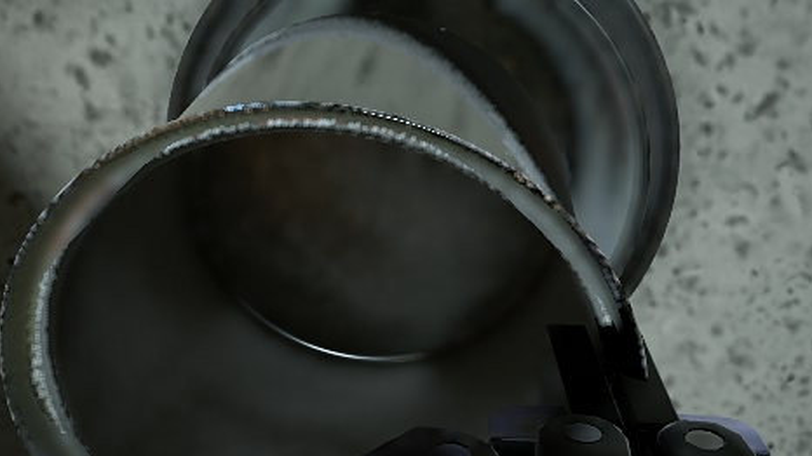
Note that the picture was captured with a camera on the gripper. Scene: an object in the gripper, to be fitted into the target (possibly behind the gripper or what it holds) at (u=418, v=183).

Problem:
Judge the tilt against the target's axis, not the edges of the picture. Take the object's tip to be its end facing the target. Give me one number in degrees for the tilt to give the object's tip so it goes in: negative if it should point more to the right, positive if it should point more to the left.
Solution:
+3°
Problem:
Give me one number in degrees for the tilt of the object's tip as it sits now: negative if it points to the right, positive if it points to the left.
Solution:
-3°
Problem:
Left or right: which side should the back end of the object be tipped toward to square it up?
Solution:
Right
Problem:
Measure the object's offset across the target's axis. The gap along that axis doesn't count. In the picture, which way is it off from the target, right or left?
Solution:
left
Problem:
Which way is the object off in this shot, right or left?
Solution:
It's off to the left.
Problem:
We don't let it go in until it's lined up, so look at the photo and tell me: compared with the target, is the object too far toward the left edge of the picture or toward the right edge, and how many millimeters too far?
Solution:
Toward the left edge, 11 mm
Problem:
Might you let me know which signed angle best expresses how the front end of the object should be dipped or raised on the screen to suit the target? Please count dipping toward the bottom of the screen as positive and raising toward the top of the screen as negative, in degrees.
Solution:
+10°
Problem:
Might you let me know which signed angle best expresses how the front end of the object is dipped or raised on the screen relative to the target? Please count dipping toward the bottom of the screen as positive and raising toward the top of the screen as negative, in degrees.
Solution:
-10°
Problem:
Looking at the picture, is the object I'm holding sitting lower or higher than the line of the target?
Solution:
lower
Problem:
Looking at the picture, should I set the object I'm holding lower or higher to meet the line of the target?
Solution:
higher
